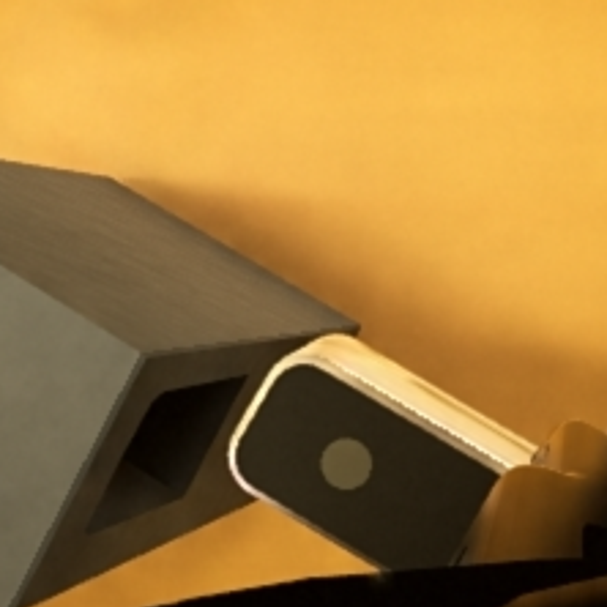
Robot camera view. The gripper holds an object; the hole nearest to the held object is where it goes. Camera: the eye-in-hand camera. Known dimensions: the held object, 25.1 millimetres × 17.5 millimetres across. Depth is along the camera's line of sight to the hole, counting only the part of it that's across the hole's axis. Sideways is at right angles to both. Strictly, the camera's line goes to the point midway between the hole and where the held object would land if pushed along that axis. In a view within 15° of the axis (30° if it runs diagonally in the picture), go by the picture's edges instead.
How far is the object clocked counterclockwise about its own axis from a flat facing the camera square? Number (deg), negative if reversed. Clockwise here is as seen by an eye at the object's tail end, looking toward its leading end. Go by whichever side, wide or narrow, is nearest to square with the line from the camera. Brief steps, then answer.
Across its leading end, its midline runs from (240, 442) to (301, 337)
Square to the camera, that would run from (238, 443) to (303, 337)
So it's rolled about 12° counterclockwise
Final answer: 12
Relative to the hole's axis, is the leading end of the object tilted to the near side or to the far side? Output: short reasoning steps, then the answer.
If it were straight, the object would be seen about 74° from end-on
It's seen about 84° from end-on
Its tail end leans 84 - 74 = 10° to the far side, so its leading end points to the near side
Final answer: Near side
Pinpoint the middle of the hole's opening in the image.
(170, 450)
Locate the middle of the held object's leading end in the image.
(270, 390)
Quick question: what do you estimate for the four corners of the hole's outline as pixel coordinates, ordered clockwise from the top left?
(155, 393), (249, 374), (183, 497), (78, 539)
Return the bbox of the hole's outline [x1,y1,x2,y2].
[78, 374, 249, 539]
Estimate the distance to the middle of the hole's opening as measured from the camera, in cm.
15.3 cm
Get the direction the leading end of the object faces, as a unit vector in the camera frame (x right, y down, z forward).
[-0.86, -0.51, 0.04]
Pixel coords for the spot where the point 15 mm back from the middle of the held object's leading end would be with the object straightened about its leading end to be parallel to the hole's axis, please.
(375, 454)
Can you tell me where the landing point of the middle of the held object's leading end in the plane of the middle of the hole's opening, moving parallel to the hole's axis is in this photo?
(220, 359)
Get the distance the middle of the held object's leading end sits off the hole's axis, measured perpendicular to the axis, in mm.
12.7 mm
